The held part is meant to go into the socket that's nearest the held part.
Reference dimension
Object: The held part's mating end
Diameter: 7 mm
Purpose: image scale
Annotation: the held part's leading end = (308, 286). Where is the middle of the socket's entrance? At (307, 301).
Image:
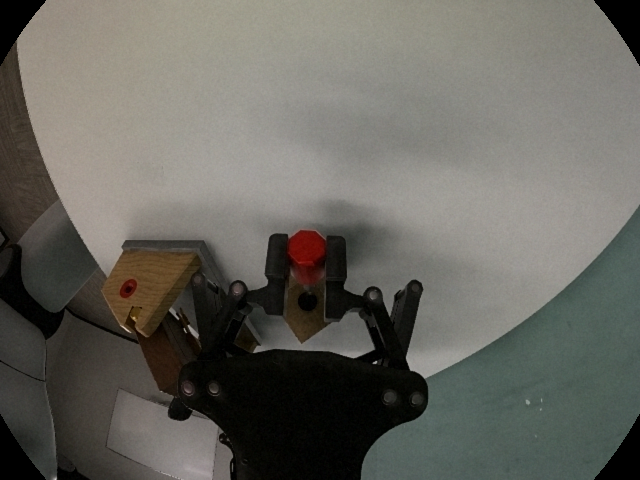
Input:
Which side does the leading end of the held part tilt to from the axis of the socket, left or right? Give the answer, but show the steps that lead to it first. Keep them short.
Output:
Leading end at (308, 286)
50 mm back along its center line: (307, 250)
If it were straight, that would be at (296, 269)
The difference has a component of 9.6 px right
At about 2.43 px/mm, that's 9.6 / 2.43 = 4.0 mm
Its back end leans asin(4.0 / 50) = 5° that way, so its leading end points left
=> left
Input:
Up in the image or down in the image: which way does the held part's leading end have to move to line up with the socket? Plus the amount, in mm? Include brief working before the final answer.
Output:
Leading end at (308, 286), socket at (307, 301)
Gap along the axis ≈ 5.6 mm
Pushed straight in, it lands at (309, 287)
Its miss has a component of 14.2 px up in the image
Scale that way ≈ 1.6 px/mm
Offset = 14.2 / 1.6 = 8.9 mm
=> 8.9 mm down
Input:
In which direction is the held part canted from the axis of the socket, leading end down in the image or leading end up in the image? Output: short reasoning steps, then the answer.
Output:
Leading end at (308, 286)
50 mm back along its center line: (307, 250)
If it were straight, that would be at (296, 269)
The difference has a component of 19.1 px up in the image
At about 2.38 px/mm, that's 19.1 / 2.38 = 8.0 mm
Its back end leans asin(8.0 / 50) = 9° that way, so its leading end points down in the image
=> down
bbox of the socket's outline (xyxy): [297, 291, 317, 311]
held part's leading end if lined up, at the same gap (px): (306, 300)
